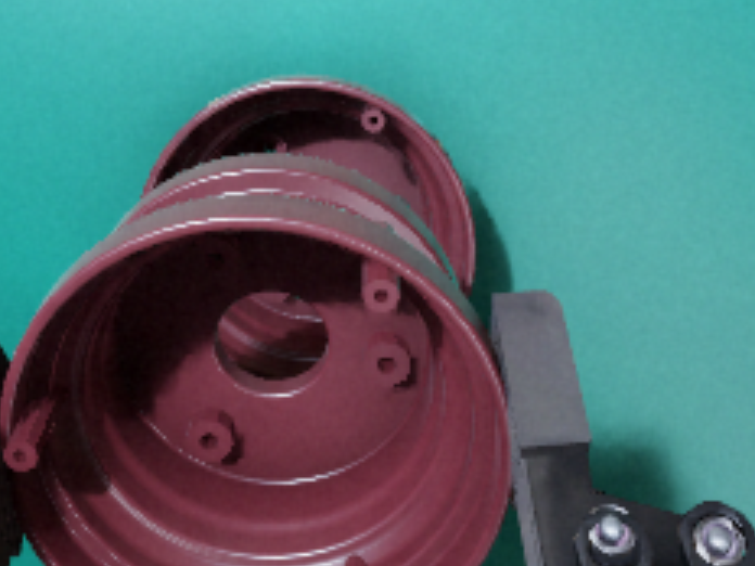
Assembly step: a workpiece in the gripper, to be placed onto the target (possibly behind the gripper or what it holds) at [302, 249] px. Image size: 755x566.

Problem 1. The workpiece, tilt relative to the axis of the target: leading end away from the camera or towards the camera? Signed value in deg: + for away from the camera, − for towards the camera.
-8

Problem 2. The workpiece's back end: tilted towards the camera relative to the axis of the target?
no

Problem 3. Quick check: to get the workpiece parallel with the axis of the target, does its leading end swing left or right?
right

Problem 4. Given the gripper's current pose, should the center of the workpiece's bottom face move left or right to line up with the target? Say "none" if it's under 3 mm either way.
none

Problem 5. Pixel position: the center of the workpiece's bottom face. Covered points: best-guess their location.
[274, 330]

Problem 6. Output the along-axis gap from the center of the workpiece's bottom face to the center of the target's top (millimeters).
37.1

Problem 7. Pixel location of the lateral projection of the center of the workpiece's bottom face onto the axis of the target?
[278, 331]

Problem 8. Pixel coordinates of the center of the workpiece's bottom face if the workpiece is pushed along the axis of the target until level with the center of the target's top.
[299, 248]
